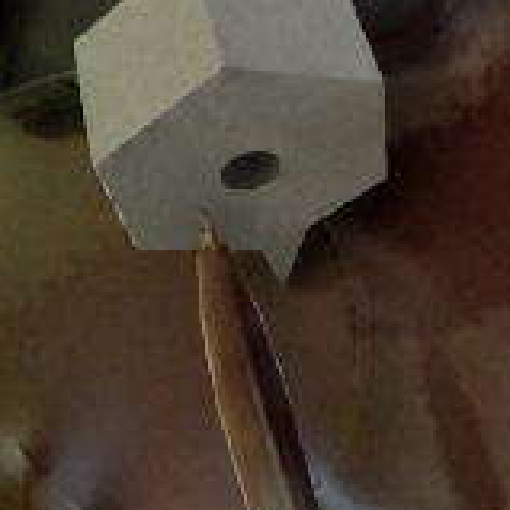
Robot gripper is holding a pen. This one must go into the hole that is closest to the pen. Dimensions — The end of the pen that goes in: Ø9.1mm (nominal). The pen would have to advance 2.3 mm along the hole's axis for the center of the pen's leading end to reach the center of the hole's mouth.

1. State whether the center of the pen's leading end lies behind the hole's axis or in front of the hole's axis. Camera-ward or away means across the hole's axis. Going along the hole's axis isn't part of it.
Behind
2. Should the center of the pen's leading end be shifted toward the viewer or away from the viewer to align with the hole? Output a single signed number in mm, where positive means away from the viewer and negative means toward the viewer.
-4
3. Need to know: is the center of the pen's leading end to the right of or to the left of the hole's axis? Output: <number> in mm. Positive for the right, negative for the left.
-9
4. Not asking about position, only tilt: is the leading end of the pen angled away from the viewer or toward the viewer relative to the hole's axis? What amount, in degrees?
Toward, 1°
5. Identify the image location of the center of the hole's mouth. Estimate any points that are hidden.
[251, 171]
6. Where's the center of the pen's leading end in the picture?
[202, 210]
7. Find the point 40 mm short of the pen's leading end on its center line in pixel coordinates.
[263, 436]
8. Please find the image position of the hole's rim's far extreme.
[255, 188]
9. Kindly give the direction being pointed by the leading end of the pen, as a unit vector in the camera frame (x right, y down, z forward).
[-0.30, -0.86, 0.41]
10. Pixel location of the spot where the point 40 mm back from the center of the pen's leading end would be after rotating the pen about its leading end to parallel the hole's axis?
[261, 434]
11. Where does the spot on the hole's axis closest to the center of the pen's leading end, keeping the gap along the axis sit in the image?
[254, 182]
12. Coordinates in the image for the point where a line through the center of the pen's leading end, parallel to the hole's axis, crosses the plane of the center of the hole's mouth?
[199, 199]
